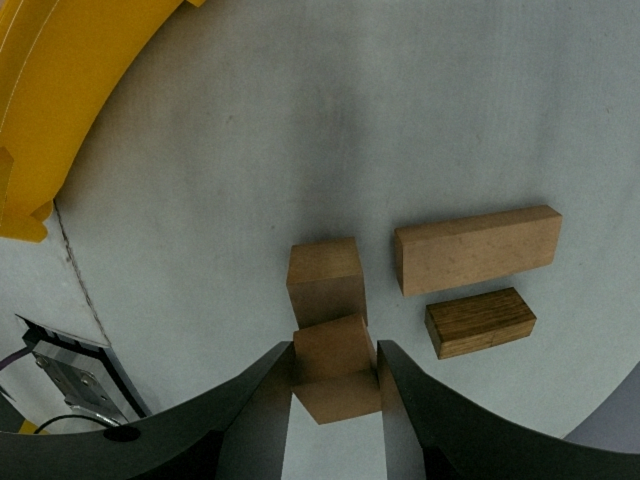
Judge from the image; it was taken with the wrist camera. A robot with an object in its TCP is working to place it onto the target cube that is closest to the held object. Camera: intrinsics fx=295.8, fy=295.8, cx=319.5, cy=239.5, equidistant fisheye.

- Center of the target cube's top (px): x=329, y=307
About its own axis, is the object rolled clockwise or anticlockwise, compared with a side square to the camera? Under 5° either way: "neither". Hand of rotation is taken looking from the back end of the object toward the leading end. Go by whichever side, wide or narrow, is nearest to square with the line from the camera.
Anticlockwise
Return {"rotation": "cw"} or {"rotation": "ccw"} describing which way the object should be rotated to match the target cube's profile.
{"rotation": "cw"}
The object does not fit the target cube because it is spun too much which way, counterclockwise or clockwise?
counterclockwise
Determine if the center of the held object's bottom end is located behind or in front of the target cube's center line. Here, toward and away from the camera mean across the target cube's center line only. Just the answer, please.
Behind
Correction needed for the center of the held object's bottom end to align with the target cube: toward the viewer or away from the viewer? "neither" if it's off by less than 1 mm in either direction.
Toward
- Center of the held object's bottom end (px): x=337, y=345
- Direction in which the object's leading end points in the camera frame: [-0.02, -0.41, 0.91]
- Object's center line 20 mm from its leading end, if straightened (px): x=339, y=382
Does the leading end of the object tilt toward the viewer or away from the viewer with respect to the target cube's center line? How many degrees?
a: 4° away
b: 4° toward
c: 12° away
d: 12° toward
a
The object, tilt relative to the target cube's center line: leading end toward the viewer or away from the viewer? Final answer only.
Away
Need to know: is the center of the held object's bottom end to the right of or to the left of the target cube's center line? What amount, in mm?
Right, 2.3 mm
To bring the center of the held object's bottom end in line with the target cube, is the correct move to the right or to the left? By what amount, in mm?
Left, 2.3 mm
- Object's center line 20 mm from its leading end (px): x=340, y=380
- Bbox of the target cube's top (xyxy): [284, 272, 368, 336]
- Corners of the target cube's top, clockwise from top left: x=284, y=283, x=364, y=272, x=368, y=328, x=300, y=336
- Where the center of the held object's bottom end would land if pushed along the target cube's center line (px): x=336, y=340
